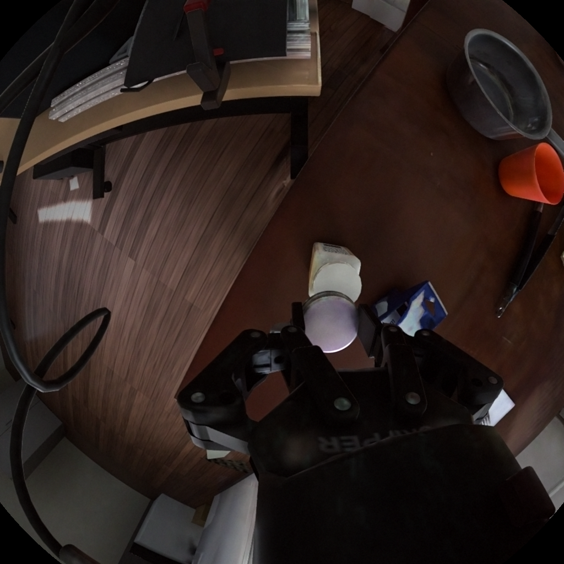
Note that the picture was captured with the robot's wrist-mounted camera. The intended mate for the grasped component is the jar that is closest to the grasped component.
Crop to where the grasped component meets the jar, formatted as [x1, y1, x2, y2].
[250, 230, 400, 380]
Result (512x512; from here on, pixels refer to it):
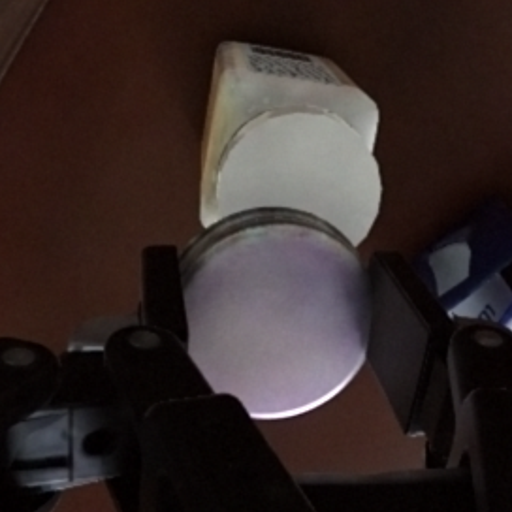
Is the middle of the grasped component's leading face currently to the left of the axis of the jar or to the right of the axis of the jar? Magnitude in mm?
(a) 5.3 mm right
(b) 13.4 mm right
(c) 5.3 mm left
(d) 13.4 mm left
d
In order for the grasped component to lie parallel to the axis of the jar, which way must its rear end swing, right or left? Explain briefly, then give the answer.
Leading end at [266, 307]
10 mm back along its center line: [274, 326]
If it were straight, that would be at [270, 328]
The difference has a component of 4.8 px right
At about 5.02 px/mm, that's 4.8 / 5.02 = 1.0 mm
Its rear end leans asin(1.0 / 10) = 6° that way, so its leading end points left
So: Left
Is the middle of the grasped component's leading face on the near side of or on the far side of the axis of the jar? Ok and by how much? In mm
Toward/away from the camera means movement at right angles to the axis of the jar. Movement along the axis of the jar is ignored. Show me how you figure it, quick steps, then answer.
Leading end at [266, 307], jar at [300, 194]
Gap along the axis ≈ 26.0 mm
Pushed straight on, it lands at [258, 261]
Its miss has a component of 54.3 px to the far side
Scale that way ≈ 3.99 px/mm
Offset = 54.3 / 3.99 = 13.6 mm
So: Far side, 13.6 mm
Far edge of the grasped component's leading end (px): [289, 395]
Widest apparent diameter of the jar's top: 165 px
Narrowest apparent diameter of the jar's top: 155 px
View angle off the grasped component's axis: 24 degrees
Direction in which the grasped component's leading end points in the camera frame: [0.02, -0.23, 0.97]
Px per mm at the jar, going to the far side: 4.1
